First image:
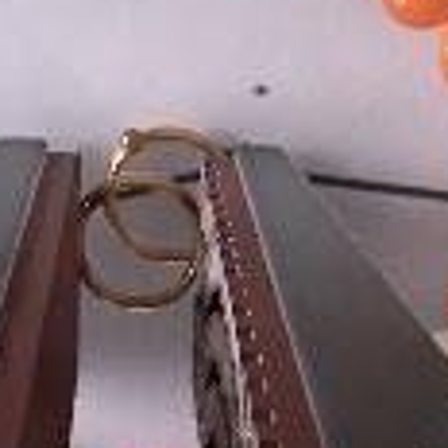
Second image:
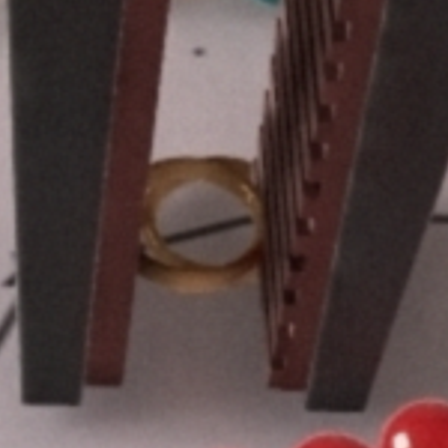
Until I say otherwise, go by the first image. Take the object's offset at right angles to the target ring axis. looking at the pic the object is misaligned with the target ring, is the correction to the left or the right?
to the right
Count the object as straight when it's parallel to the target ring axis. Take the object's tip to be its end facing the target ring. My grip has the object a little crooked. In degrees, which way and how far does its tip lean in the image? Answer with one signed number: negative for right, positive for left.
4°
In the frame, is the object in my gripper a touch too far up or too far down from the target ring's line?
down
